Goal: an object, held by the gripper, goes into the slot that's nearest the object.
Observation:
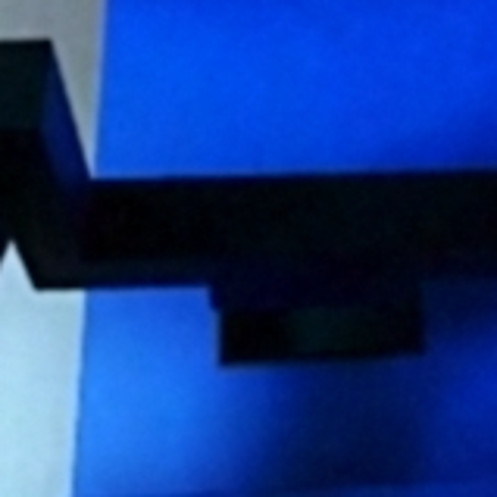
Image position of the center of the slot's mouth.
(317, 306)
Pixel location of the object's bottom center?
(305, 276)
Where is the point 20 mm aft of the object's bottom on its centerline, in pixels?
(309, 198)
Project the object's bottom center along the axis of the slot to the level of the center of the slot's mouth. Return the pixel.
(320, 301)
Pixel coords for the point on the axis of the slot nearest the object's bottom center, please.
(302, 281)
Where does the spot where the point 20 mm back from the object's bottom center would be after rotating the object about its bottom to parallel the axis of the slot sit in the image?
(274, 224)
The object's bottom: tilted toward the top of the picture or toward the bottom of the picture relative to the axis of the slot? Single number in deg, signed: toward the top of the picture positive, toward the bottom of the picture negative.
-7
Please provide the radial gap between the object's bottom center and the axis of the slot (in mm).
1
